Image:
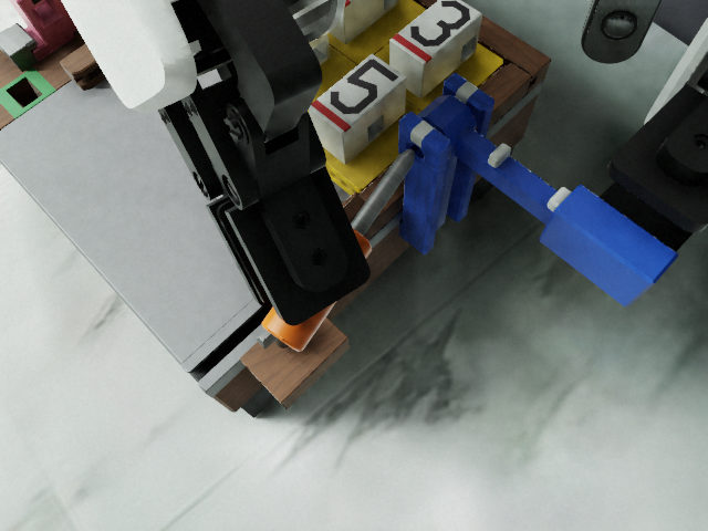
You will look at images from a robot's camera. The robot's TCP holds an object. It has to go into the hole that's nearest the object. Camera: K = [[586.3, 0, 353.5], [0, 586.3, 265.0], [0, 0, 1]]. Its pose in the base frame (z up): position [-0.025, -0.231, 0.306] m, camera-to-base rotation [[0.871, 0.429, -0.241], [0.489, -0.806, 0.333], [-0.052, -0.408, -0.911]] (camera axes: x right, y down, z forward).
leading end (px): [412, 151]
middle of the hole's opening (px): [415, 152]
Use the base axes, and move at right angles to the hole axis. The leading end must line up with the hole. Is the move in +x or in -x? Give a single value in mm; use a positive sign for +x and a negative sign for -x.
-0.3
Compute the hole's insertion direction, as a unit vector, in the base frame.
[0.27, 0.96, 0.00]
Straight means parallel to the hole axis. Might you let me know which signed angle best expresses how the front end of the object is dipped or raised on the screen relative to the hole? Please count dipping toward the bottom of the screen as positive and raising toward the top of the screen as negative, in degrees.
-13°
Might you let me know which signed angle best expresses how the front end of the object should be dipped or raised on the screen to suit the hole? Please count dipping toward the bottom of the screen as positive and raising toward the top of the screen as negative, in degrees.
+13°
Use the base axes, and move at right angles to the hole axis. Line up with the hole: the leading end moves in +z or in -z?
-z
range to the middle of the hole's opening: 21.0 cm
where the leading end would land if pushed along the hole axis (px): [416, 147]
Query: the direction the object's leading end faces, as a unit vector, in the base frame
[0.11, 0.98, 0.17]
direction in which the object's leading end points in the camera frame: [0.56, -0.81, 0.14]
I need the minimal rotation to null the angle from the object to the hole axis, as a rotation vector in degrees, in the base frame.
[-9, 3, -10]
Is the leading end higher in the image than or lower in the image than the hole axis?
higher
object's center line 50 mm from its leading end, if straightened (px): [306, 245]
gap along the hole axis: 2.1 mm
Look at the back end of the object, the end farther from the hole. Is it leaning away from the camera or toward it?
Away
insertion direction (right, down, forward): [0.71, -0.66, 0.25]
